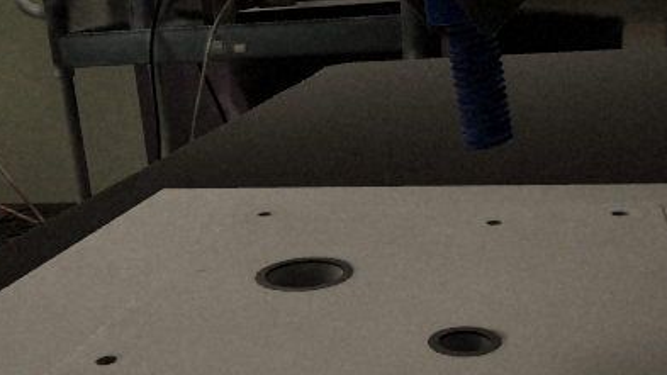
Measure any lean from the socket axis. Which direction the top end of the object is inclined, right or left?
It is inclined to the left.
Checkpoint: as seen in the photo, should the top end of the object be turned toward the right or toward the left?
right
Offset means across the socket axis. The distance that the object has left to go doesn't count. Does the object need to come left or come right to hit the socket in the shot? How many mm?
Left, 4.7 mm
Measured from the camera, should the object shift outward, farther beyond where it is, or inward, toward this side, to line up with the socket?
Inward
